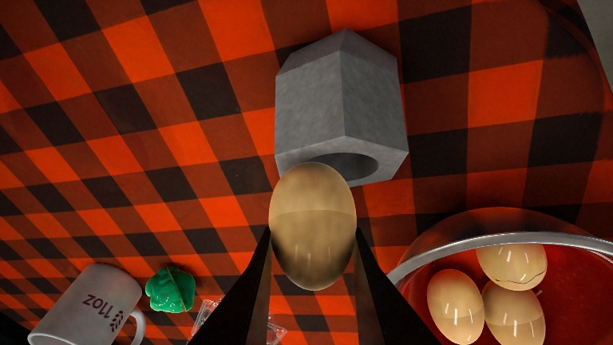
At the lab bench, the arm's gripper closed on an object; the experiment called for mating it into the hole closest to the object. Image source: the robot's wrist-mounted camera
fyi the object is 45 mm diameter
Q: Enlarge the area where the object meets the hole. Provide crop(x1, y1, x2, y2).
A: crop(190, 80, 430, 320)
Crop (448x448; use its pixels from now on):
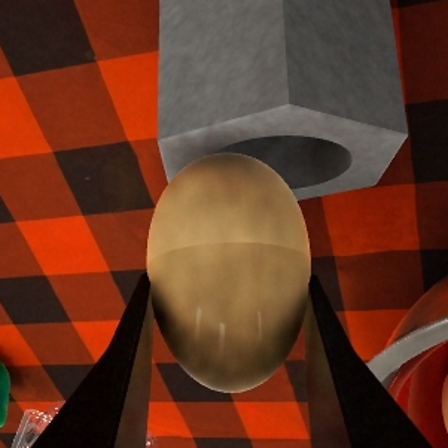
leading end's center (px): (225, 157)
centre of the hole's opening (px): (277, 166)
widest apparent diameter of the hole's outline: 149 px
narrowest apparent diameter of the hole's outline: 54 px
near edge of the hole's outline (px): (279, 135)
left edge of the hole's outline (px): (203, 169)
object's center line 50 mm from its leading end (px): (230, 332)
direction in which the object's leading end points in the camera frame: [-0.03, -0.94, 0.35]
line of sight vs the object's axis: 68 degrees
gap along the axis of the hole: 1.6 mm
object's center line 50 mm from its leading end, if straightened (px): (229, 331)
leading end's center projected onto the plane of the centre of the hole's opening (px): (225, 152)

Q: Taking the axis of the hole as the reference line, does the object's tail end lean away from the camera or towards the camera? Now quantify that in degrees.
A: away, 1 degree

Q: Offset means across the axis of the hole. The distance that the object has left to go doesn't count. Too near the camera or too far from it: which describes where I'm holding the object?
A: Too near the camera.

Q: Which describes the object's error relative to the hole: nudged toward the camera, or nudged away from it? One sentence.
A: It's nudged toward the camera.
